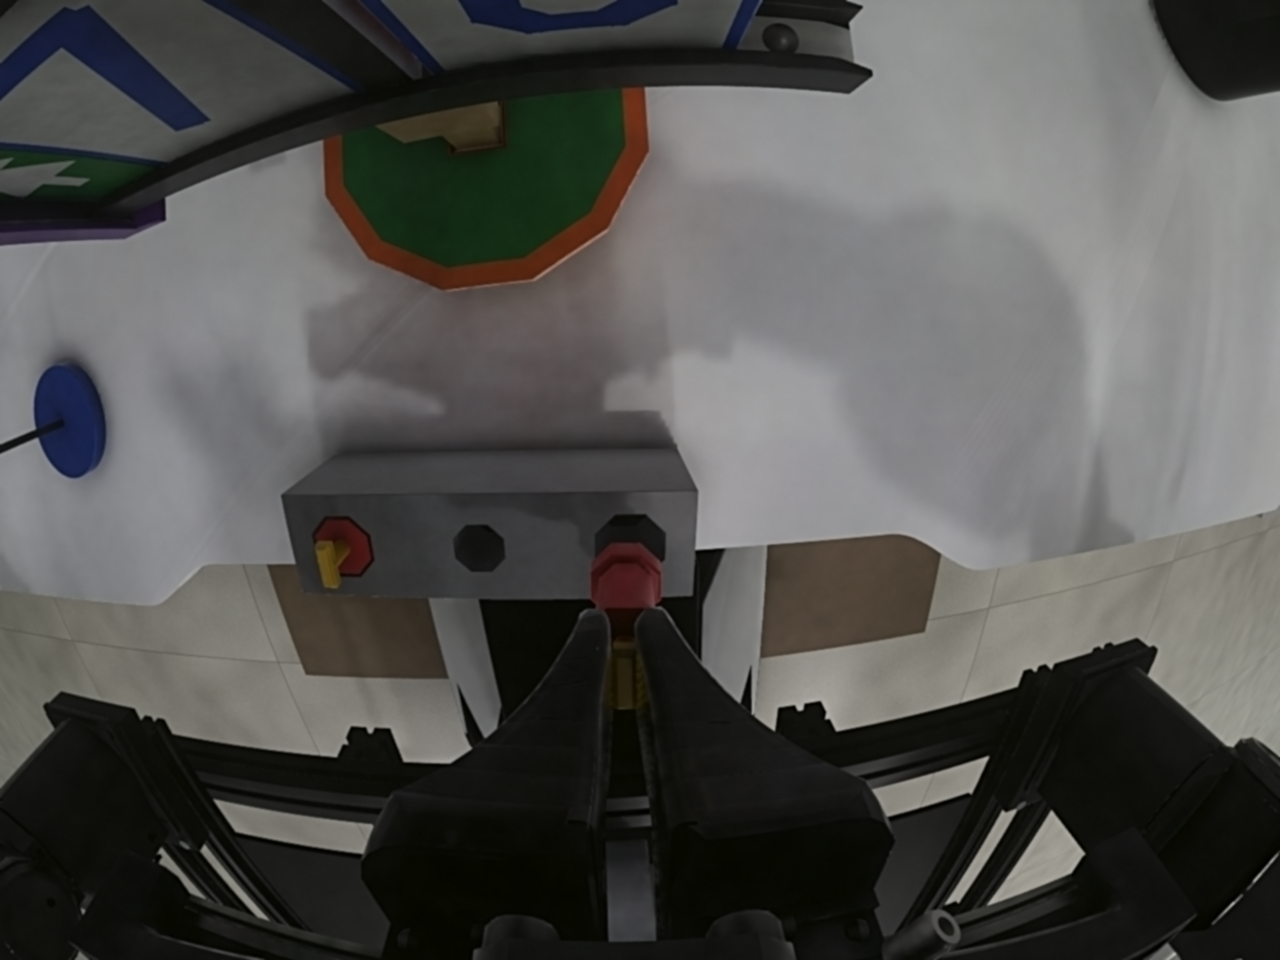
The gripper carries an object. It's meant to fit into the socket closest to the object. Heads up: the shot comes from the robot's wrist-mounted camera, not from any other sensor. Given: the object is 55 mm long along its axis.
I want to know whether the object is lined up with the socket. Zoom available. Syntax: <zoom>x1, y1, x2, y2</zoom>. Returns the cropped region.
<zoom>470, 460, 780, 770</zoom>
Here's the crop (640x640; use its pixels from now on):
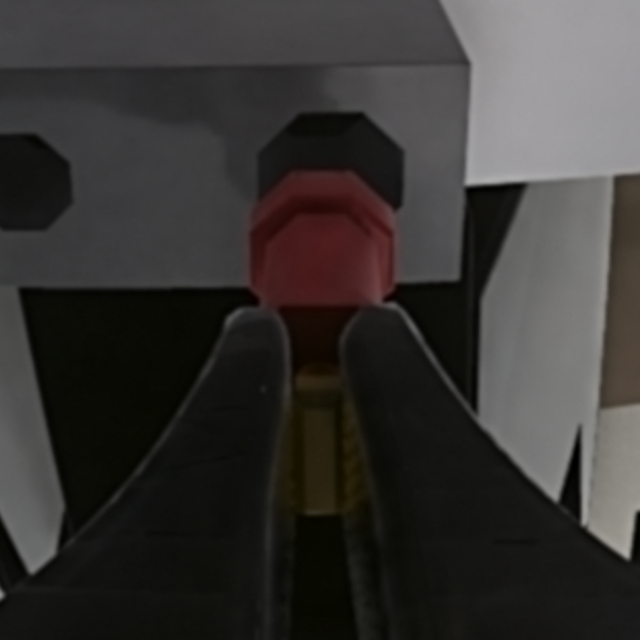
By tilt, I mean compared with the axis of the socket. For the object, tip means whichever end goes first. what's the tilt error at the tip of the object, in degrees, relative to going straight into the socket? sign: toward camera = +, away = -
-5°
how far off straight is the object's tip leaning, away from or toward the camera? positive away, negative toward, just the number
+5°
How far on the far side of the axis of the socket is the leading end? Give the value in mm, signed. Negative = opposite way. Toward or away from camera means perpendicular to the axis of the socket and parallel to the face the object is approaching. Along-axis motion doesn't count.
1.7
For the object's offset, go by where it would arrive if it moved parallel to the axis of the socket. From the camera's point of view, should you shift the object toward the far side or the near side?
The near side
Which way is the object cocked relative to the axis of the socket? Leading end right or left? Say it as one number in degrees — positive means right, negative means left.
3
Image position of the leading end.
[322, 233]
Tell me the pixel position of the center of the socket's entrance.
[330, 180]
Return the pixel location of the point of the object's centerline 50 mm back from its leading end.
[319, 435]
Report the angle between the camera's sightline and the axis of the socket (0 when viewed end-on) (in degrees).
26°
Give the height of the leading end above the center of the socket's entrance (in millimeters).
12.6 mm
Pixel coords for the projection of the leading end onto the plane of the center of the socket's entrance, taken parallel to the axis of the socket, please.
[317, 192]
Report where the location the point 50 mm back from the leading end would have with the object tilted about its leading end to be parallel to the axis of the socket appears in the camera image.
[349, 468]
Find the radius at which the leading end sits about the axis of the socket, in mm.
2.8 mm
